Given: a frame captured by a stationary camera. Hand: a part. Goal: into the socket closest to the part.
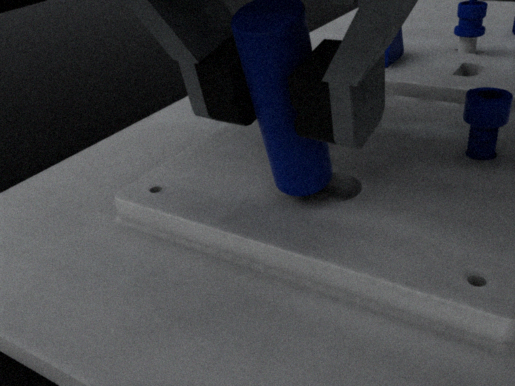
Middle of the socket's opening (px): (331, 186)
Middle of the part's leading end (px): (303, 175)
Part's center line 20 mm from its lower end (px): (290, 119)
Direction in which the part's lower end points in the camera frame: [0.22, 0.68, 0.70]
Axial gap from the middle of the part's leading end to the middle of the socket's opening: 5.7 mm
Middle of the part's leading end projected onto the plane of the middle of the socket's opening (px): (304, 193)

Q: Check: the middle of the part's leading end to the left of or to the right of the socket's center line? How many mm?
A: 7.6 mm left

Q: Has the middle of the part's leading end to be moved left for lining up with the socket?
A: No

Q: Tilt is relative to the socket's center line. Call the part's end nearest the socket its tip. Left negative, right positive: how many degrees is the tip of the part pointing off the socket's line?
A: 7°

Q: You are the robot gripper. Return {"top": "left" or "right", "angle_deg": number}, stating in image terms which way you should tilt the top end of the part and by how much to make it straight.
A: {"top": "right", "angle_deg": 7}

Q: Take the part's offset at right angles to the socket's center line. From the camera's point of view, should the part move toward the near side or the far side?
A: Toward the far side.

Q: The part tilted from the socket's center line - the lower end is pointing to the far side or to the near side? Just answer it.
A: Far side

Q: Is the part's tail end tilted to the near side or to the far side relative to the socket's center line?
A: Near side
